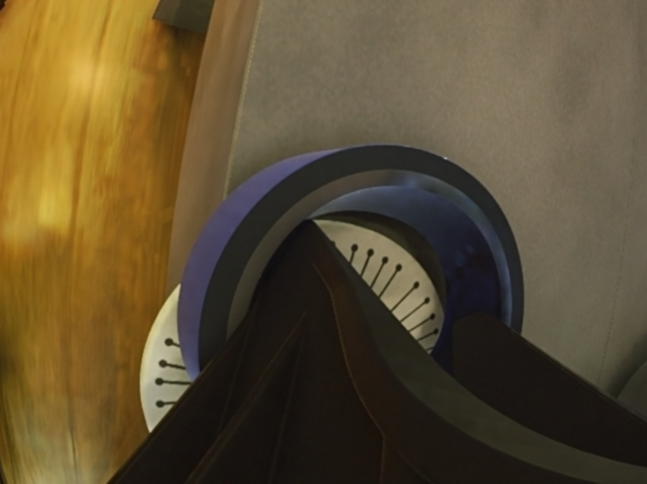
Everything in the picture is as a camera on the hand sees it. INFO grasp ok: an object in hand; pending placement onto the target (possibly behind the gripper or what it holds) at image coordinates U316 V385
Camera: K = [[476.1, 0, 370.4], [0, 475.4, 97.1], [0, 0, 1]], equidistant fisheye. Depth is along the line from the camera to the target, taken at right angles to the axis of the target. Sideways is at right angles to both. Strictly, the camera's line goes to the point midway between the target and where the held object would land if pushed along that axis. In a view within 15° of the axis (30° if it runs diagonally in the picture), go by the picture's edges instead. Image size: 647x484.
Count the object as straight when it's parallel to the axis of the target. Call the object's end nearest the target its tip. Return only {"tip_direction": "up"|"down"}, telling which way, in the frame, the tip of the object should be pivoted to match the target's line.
{"tip_direction": "up"}
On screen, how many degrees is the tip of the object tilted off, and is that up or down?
4°, down
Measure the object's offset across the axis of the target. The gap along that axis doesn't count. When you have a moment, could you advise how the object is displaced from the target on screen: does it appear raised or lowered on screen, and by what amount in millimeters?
Raised, 22.5 mm
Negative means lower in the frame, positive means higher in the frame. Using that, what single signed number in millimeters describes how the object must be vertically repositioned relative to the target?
-22.5 mm
